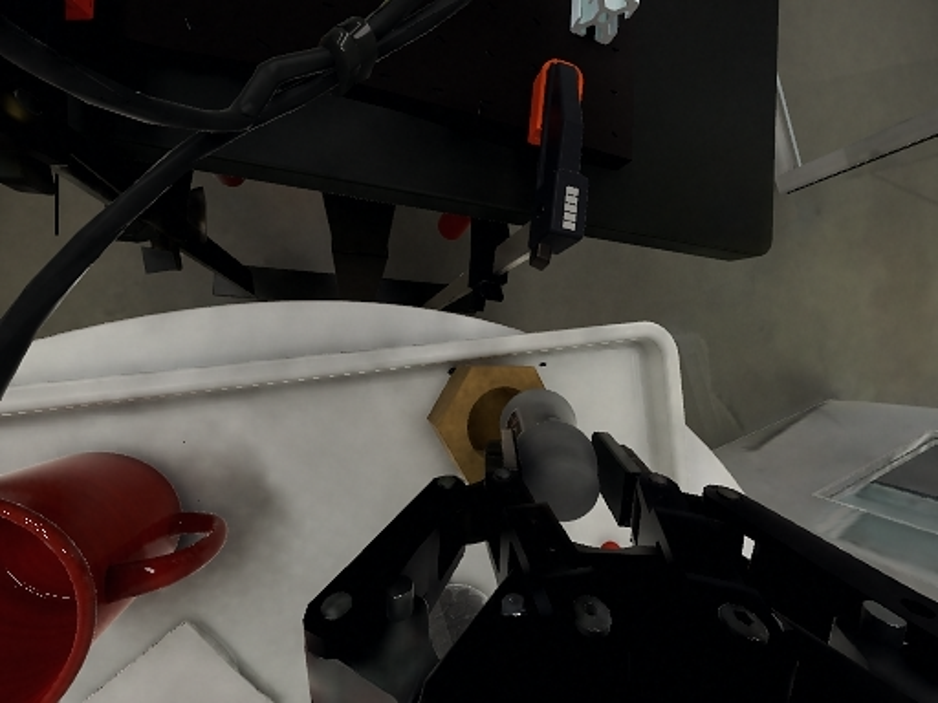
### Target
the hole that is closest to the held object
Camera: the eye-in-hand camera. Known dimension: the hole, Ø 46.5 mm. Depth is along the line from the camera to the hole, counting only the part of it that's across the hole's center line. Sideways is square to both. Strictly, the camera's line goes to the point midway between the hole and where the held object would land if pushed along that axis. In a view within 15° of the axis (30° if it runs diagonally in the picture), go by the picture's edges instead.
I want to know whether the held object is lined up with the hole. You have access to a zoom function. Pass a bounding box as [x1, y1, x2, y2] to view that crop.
[480, 240, 810, 570]
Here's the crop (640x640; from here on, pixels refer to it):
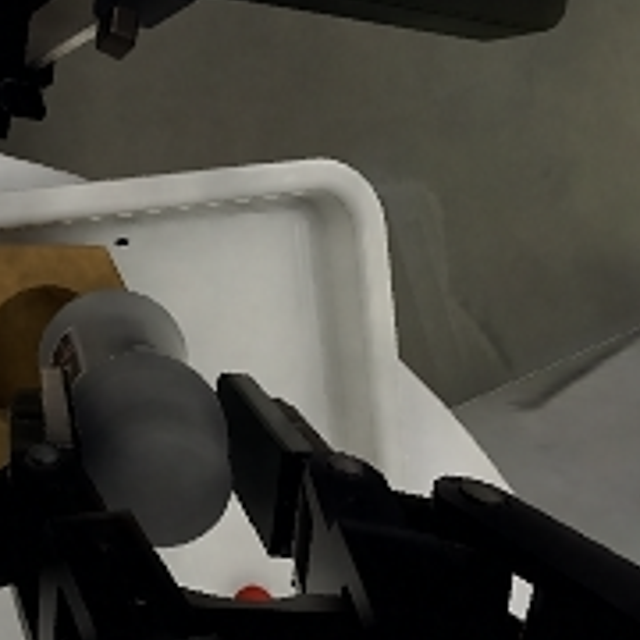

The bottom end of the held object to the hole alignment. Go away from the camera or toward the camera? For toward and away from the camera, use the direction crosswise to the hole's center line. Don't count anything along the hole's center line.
toward

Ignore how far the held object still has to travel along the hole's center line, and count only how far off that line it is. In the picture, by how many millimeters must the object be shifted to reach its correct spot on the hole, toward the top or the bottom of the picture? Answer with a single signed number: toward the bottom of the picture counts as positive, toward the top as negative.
+8 mm

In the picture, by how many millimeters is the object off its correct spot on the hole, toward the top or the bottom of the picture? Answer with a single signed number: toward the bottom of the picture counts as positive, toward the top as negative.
-8 mm

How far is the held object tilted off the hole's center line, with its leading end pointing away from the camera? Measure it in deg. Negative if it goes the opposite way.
13

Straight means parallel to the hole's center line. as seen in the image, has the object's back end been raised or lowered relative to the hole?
it's been lowered.

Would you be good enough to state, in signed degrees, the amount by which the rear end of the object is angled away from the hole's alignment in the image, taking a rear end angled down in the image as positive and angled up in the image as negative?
+18°

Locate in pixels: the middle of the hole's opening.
(46, 359)

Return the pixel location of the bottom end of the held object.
(111, 358)

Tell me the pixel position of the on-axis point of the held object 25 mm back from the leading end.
(125, 394)

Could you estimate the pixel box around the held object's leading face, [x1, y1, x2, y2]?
[38, 287, 185, 426]

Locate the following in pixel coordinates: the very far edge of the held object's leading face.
(175, 391)

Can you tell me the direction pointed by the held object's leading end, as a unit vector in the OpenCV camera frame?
[0.04, -0.17, 0.98]

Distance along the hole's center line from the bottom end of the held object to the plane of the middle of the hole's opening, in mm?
Can't tell exactly at this size: roughly 10 to 32 mm. A closer look would settle it.

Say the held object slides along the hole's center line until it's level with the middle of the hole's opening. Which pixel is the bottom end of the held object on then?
(93, 351)
